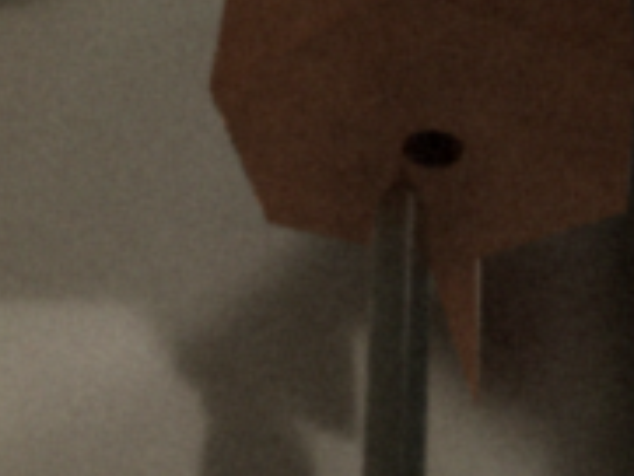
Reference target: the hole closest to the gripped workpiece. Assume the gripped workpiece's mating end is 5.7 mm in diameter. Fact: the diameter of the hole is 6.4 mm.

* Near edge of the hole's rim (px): (433, 130)
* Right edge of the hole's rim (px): (463, 151)
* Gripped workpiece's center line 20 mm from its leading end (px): (397, 320)
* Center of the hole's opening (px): (432, 149)
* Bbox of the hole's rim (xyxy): [401, 130, 463, 167]
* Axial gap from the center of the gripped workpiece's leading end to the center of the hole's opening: 3 mm
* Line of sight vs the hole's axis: 50°
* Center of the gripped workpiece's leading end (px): (404, 159)
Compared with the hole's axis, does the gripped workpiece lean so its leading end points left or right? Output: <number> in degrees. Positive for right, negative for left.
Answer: 0
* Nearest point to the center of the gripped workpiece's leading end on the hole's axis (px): (431, 172)
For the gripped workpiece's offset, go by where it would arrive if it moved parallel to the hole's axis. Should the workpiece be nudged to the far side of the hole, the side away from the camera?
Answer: Yes
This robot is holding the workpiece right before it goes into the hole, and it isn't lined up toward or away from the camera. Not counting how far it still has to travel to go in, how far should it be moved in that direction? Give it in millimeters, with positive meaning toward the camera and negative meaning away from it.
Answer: -2 mm
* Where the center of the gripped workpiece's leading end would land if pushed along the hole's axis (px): (405, 136)
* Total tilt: 1°
